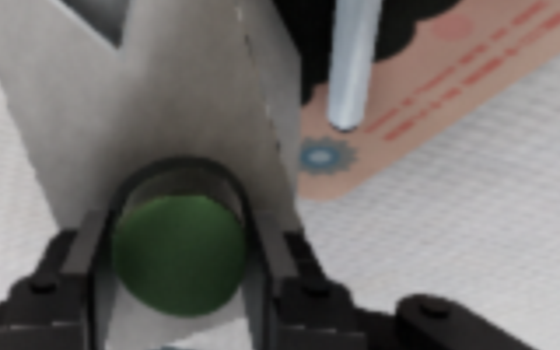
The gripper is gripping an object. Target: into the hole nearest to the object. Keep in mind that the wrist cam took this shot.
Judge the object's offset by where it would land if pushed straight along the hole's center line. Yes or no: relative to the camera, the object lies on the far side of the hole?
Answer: No

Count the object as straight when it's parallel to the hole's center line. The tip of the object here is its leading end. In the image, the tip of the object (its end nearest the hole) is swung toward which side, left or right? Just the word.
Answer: right

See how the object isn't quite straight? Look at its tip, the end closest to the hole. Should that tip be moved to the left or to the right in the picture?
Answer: Left
